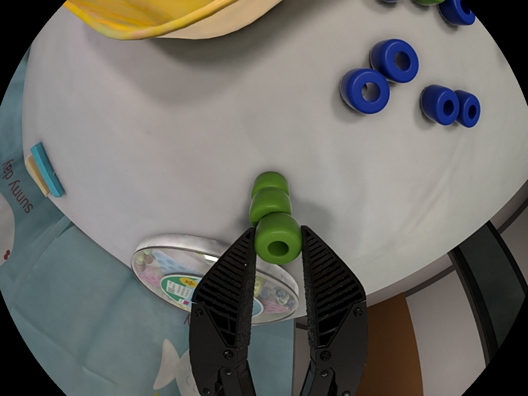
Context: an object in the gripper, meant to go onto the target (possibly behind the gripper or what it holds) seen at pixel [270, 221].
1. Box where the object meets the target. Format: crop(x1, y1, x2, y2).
crop(250, 180, 350, 280)
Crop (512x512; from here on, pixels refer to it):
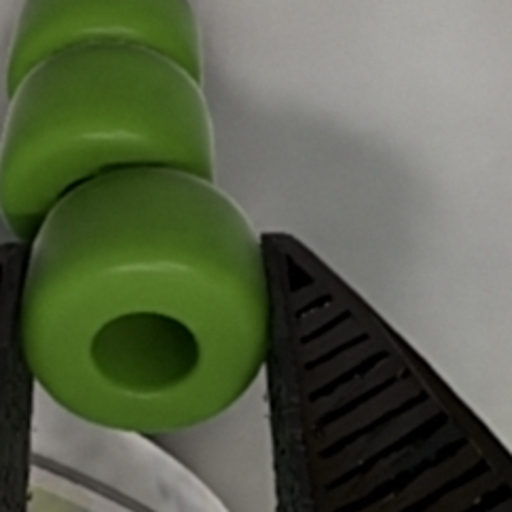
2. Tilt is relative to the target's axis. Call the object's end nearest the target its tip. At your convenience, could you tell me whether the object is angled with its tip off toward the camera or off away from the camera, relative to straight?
Away
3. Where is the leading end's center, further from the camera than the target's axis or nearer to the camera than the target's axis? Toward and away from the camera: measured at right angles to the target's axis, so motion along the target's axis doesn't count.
Further
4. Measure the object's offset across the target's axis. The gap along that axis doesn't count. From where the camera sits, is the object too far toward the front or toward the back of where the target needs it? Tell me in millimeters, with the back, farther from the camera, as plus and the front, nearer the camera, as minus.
+3.2 mm
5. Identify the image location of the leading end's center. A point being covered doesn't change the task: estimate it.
[147, 253]
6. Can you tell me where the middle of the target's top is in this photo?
[103, 212]
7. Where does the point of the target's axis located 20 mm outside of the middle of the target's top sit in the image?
[92, 339]
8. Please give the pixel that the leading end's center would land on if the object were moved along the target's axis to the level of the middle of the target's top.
[147, 232]
